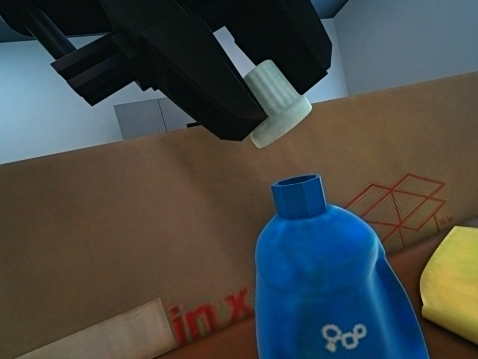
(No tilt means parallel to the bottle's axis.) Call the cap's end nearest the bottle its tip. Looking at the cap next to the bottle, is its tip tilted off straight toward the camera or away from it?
Its tip is tilted off away from the camera.
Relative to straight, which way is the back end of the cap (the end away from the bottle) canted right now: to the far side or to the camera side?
Camera side
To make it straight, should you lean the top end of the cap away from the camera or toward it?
away
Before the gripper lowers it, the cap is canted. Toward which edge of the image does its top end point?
Left
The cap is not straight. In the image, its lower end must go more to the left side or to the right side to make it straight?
left
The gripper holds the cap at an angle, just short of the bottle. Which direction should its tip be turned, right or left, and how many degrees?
Left, 22 degrees
